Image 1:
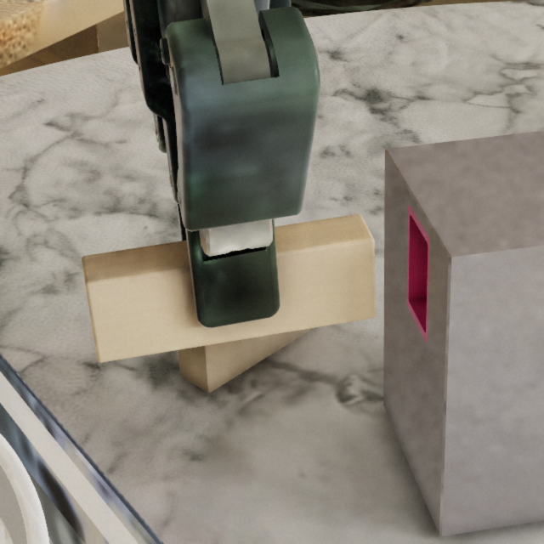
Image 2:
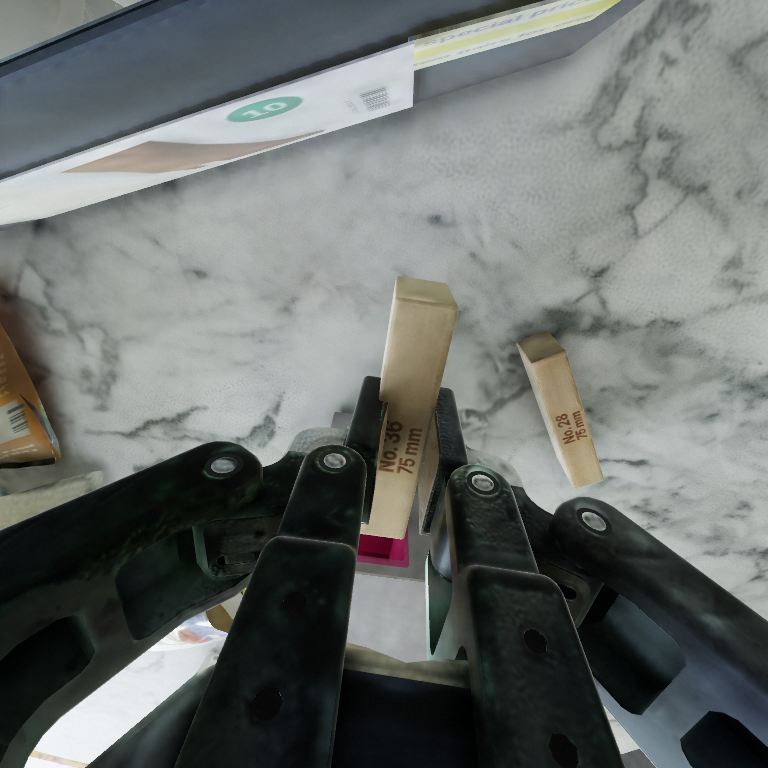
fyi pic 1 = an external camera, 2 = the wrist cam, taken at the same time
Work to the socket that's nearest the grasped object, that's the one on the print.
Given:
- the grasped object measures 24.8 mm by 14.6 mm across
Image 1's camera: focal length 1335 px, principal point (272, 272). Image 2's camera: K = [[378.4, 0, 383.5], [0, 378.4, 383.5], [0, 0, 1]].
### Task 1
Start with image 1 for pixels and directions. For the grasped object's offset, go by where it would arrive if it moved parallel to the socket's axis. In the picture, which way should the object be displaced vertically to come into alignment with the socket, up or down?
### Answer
Down
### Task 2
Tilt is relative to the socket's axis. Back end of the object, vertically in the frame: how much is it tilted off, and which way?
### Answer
1.7°, down
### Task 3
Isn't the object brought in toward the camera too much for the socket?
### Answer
Yes
